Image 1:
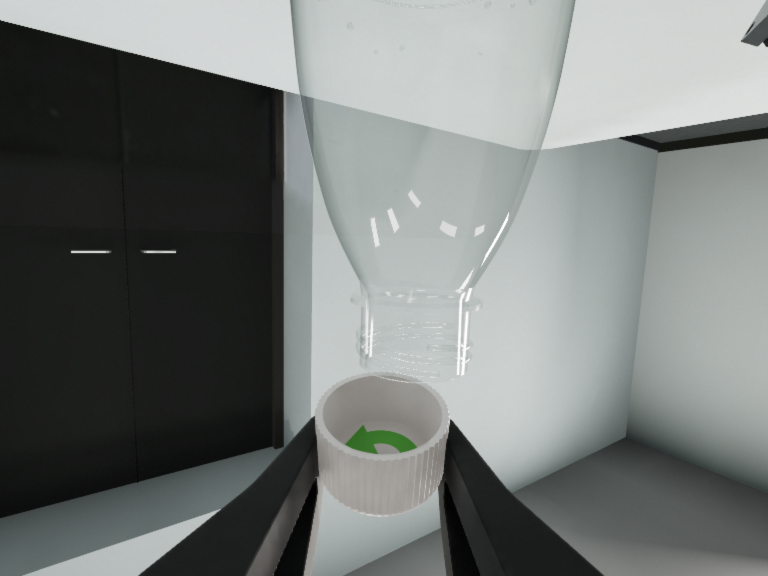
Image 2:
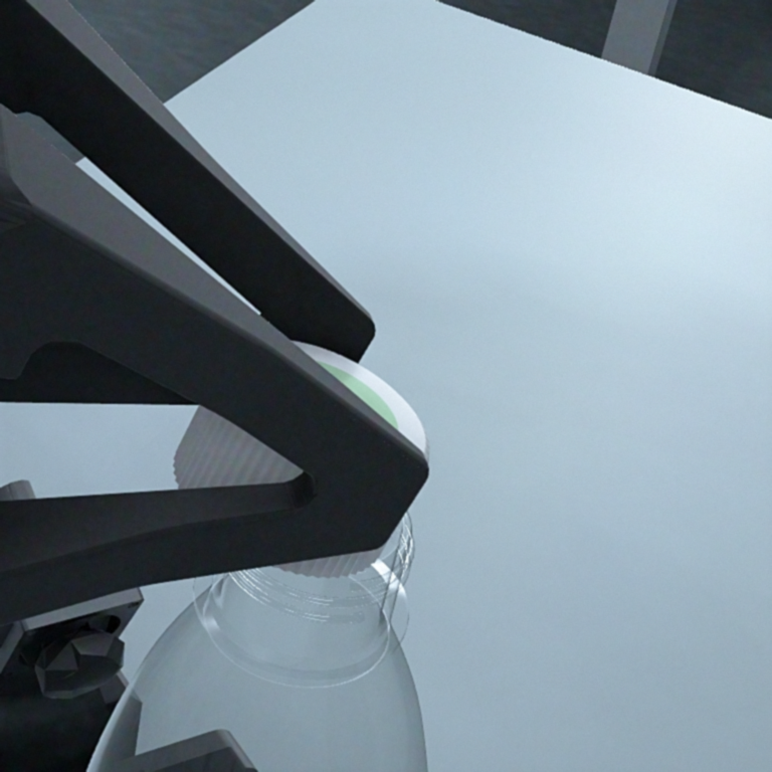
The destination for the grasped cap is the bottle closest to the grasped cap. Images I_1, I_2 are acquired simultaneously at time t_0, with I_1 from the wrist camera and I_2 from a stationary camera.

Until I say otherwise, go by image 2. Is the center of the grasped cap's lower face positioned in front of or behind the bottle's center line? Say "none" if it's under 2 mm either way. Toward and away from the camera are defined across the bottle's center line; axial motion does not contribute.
in front
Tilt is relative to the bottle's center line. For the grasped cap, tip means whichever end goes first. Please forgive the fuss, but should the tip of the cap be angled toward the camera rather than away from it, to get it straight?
No
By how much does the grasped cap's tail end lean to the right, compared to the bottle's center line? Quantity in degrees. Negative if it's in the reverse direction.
14
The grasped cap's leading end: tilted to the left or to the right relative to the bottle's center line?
left
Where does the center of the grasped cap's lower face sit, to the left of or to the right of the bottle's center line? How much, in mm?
left, 5.9 mm
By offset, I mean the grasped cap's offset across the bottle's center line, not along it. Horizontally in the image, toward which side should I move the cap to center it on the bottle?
The right.
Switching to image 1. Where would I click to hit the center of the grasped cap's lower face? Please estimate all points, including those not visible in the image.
[382, 409]
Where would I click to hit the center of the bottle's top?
[413, 364]
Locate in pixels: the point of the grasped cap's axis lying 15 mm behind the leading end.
[381, 458]
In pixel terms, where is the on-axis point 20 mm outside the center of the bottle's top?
[409, 439]
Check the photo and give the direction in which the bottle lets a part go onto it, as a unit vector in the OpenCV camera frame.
[0.03, -0.99, -0.13]
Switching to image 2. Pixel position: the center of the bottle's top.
[320, 512]
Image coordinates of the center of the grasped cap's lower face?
[280, 499]
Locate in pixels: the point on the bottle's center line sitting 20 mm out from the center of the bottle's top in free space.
[344, 401]
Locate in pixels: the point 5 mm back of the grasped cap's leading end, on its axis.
[294, 472]
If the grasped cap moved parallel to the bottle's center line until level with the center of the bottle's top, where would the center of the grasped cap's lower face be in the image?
[270, 545]
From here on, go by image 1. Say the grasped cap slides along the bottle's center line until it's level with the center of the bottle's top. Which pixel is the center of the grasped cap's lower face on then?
[383, 375]
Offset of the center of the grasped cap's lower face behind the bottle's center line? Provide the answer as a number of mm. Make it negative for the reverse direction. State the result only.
-8.9
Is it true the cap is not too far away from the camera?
Yes
